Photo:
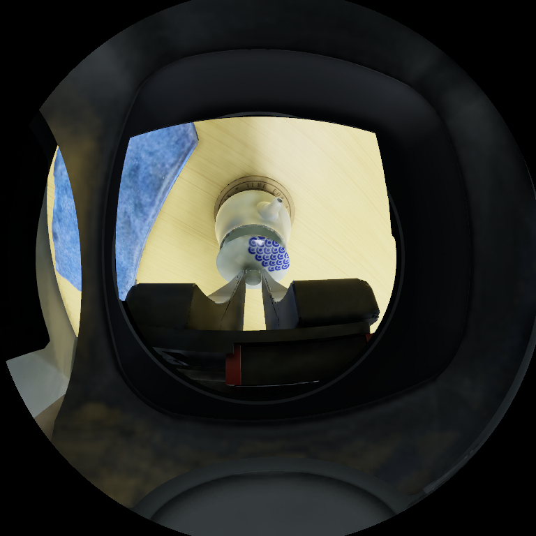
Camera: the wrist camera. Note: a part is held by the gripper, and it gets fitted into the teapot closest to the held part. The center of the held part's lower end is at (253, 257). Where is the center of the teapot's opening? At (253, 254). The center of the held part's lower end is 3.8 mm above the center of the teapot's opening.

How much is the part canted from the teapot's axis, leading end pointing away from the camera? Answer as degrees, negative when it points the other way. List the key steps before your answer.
Leading end at (253, 257)
20 mm back along its center line: (252, 273)
If it were straight, that would be at (253, 272)
The difference has a component of 1.6 px farther from the camera
At about 0.9 px/mm, that's 1.6 / 0.9 = 1.8 mm
Its tail end leans asin(1.8 / 20) = 5° that way, so its leading end points closer to the camera
=> -5
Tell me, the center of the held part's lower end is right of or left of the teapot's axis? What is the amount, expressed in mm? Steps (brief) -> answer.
Leading end at (253, 257), teapot at (253, 254)
Gap along the axis ≈ 3.8 mm
Pushed straight in, it lands at (253, 254)
Its miss has a component of 0.1 px left
Scale that way ≈ 1.1 px/mm
Offset = 0.1 / 1.1 = 0.1 mm
=> 0.1 mm left
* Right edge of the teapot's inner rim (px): (284, 254)
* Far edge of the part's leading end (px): (253, 276)
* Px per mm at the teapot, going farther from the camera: 0.9
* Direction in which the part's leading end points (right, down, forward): [-0.05, -0.72, 0.69]
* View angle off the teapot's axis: 37 degrees
